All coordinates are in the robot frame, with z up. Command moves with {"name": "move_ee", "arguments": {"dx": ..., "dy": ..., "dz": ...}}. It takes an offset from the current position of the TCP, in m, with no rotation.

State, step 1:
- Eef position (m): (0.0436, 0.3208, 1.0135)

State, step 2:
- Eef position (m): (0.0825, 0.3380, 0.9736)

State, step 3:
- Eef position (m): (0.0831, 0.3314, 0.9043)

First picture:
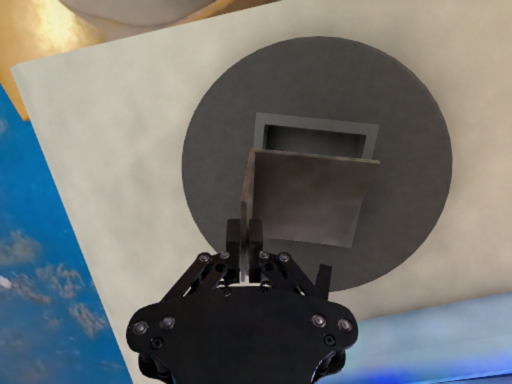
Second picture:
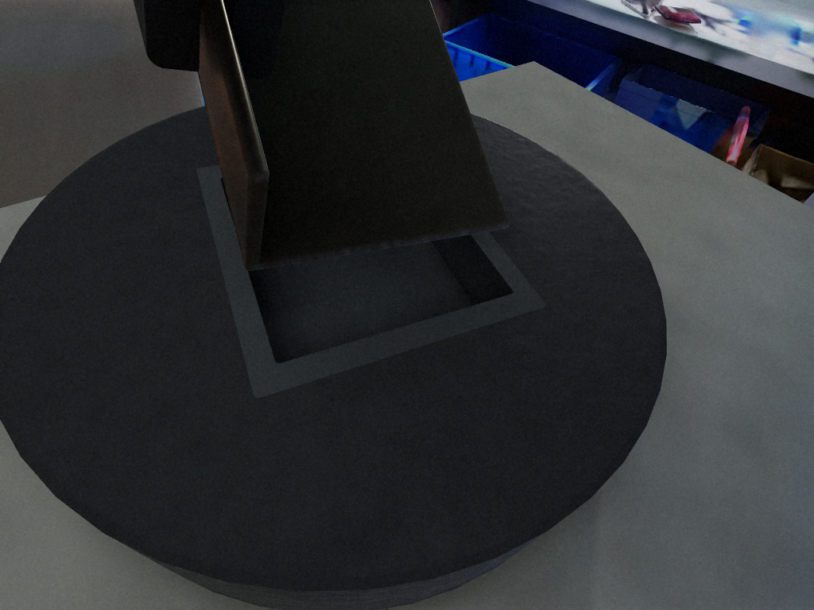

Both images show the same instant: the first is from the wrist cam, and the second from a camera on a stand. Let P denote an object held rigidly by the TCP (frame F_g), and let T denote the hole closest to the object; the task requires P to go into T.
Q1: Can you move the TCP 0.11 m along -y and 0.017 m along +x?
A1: {"name": "move_ee", "arguments": {"dx": 0.0170, "dy": -0.1100, "dz": 0.0000}}
